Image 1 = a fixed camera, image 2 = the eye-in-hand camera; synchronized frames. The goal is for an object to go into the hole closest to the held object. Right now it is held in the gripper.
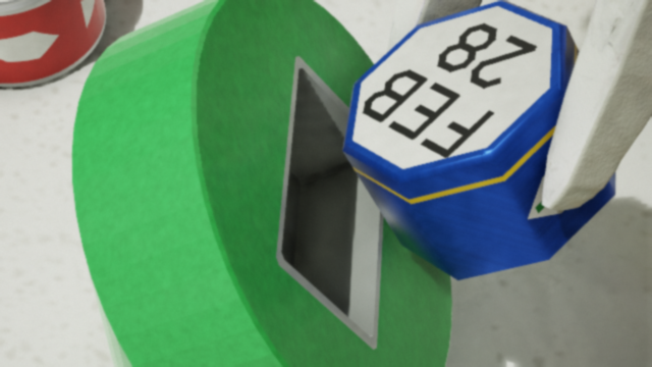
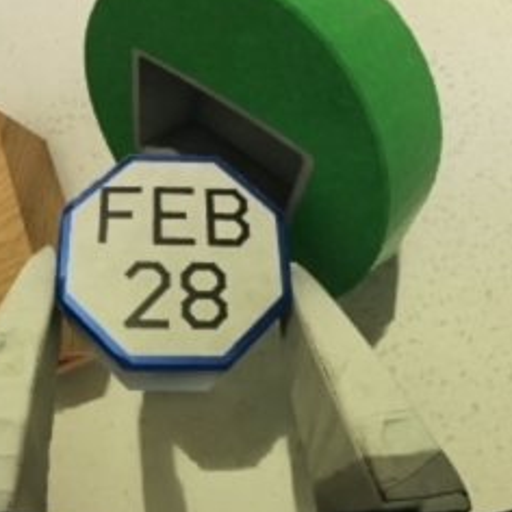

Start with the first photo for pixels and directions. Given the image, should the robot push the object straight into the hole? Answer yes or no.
No. Tilt the object's rear end 5° up in the image and 5° toward the camera, pivoting on its leading end. Twist it 7° counterclockwise, as seen from its rear end. Shift the object 4.4 mm down in the image and 19.3 mm toward the camera. Then slide it straight in.
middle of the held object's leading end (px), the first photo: (377,165)
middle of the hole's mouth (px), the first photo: (335,200)
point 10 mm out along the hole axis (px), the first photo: (372,187)
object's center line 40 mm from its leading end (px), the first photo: (533,125)
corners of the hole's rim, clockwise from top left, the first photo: (299,65), (383,151), (373,339), (281,256)
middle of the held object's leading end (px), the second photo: (239,215)
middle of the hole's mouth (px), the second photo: (207,150)
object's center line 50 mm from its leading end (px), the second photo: (106,338)
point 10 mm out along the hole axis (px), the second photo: (182,167)
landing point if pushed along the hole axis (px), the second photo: (247,209)
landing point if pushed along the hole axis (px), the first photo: (364,170)
